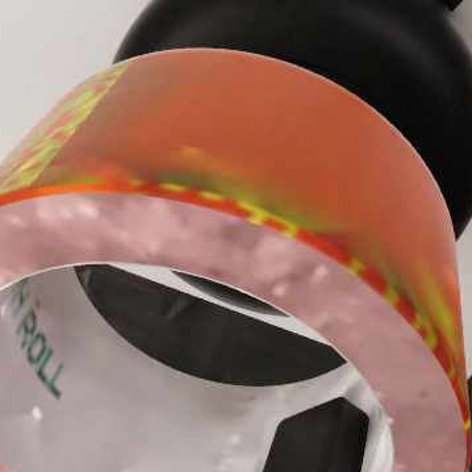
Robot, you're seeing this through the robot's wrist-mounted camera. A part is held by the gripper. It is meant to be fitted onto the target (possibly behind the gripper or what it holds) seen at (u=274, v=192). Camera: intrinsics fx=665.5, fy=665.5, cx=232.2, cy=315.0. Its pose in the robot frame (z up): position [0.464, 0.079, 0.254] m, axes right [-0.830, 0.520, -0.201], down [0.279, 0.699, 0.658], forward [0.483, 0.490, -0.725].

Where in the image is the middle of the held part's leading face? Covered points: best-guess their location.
[226, 269]
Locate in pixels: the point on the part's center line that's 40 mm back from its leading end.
[181, 402]
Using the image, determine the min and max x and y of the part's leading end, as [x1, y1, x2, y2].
[17, 46, 456, 416]
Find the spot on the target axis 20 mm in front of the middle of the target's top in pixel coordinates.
[262, 231]
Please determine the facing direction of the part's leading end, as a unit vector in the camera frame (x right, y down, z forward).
[0.20, -0.65, 0.73]
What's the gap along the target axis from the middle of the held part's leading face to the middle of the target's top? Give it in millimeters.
50 mm
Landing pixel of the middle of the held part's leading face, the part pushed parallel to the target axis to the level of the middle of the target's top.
[263, 161]
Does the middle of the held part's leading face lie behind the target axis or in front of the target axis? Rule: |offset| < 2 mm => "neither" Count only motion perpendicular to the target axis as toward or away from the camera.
in front
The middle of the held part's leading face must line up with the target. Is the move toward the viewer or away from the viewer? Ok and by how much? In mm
away, 9 mm
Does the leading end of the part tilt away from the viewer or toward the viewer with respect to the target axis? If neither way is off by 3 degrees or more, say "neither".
neither
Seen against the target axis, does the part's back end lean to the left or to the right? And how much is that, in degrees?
0 degrees
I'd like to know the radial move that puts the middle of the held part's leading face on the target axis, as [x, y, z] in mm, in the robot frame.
[2.3, 10.1, 0.0]
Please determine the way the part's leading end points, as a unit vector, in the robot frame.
[0.01, 0.01, -1.00]
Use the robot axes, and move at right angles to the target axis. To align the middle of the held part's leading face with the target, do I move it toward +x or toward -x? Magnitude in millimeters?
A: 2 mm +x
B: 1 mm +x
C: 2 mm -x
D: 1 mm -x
A
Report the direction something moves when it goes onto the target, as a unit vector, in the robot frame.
[0.00, 0.00, -1.00]
